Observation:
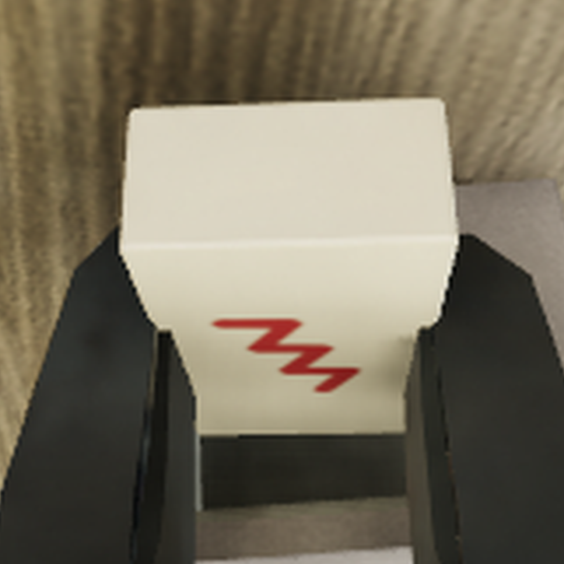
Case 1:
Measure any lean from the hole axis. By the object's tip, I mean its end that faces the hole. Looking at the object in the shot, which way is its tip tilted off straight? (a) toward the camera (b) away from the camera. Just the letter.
b

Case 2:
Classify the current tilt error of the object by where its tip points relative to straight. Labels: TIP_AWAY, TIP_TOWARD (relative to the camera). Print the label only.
TIP_AWAY

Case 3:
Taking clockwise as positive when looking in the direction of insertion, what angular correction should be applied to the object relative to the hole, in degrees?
-3°

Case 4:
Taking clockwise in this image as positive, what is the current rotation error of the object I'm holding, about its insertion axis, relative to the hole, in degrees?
+3°

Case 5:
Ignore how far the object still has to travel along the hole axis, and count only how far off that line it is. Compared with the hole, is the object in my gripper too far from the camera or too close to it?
It's too far from the camera.

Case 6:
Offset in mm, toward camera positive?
-7.7 mm
